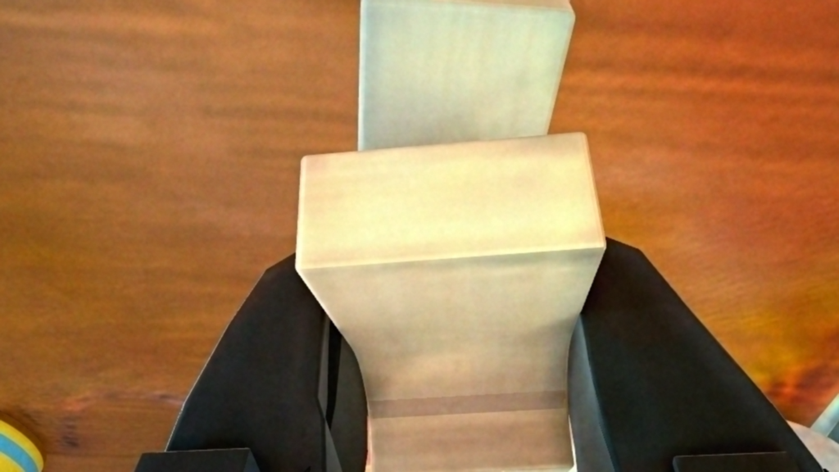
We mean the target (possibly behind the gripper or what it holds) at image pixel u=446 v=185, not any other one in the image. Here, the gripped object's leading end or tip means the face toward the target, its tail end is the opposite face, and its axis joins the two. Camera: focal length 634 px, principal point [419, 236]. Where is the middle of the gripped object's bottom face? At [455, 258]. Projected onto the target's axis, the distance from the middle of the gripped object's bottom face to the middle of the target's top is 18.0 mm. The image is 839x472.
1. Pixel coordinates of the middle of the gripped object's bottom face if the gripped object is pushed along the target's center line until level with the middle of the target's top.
[451, 184]

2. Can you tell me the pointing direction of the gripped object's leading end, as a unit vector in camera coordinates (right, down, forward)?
[-0.03, -0.90, 0.44]

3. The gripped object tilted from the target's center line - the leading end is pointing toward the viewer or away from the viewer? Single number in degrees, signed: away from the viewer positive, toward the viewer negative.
-23.1

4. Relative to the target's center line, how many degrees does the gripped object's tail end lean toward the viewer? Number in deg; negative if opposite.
-23.1

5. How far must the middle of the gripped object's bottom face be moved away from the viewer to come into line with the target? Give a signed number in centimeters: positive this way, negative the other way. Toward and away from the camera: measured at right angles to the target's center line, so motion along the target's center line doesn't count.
0.02

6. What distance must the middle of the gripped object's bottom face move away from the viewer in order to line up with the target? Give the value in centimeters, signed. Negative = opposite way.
0.02

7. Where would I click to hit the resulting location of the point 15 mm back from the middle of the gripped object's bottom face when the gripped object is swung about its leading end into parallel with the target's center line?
[459, 338]

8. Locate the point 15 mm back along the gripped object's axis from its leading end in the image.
[461, 359]

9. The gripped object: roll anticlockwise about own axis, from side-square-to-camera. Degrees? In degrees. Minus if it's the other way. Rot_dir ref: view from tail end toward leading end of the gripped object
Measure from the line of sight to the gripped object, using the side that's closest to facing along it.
1.3

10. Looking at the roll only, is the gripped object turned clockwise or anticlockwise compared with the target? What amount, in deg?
10.6° anticlockwise

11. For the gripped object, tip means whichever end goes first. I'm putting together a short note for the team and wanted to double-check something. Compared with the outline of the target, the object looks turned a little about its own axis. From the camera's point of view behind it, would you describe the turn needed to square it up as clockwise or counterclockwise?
Clockwise

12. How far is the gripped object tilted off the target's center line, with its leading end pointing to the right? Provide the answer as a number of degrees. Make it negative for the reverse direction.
-0.8
